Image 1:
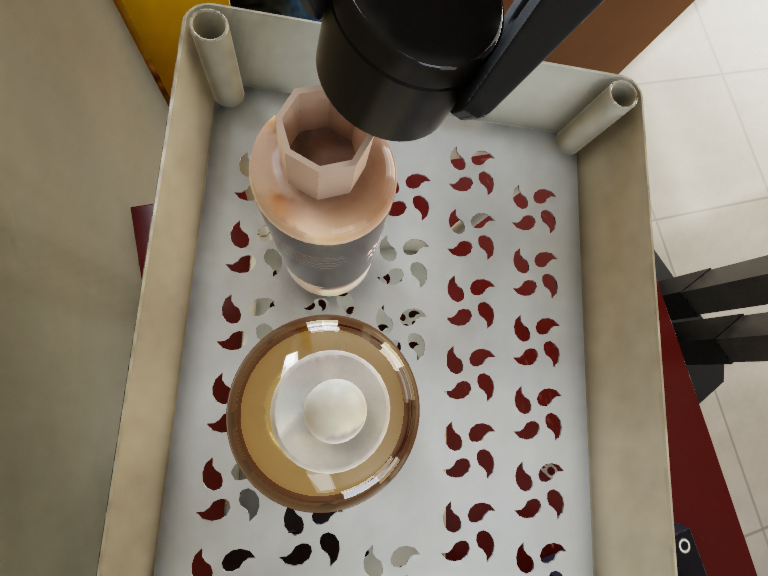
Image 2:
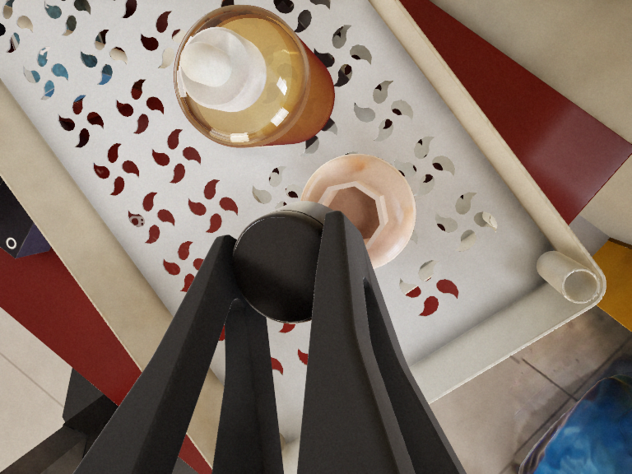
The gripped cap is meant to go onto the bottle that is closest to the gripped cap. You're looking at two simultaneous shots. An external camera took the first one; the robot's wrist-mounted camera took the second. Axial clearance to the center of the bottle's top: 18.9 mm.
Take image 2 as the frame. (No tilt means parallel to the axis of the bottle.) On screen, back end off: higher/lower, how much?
Lower, 7°
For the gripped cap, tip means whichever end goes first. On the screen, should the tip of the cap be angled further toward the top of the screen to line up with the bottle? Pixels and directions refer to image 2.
No
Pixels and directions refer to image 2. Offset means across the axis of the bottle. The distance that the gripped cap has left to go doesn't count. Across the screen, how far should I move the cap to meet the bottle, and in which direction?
8 mm to the right
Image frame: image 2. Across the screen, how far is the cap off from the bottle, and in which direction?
8 mm to the left
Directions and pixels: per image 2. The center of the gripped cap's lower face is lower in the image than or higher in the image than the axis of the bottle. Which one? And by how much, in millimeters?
lower, 7 mm
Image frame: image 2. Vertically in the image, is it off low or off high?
Low
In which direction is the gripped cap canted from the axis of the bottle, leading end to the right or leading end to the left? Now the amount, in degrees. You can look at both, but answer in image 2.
right, 7 degrees
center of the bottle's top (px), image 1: [325, 126]
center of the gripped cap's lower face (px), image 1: [387, 74]
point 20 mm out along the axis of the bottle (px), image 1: [329, 63]
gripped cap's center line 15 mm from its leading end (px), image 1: [421, 9]
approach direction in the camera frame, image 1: [-0.17, 0.19, 0.97]
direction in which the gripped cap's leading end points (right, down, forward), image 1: [-0.33, 0.19, 0.92]
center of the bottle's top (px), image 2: [348, 218]
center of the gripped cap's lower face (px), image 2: [307, 250]
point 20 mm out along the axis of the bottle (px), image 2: [337, 225]
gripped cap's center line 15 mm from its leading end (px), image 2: [286, 267]
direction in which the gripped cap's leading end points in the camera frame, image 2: [0.32, -0.24, 0.92]
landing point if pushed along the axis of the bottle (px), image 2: [321, 240]
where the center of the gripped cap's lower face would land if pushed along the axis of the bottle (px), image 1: [372, 130]
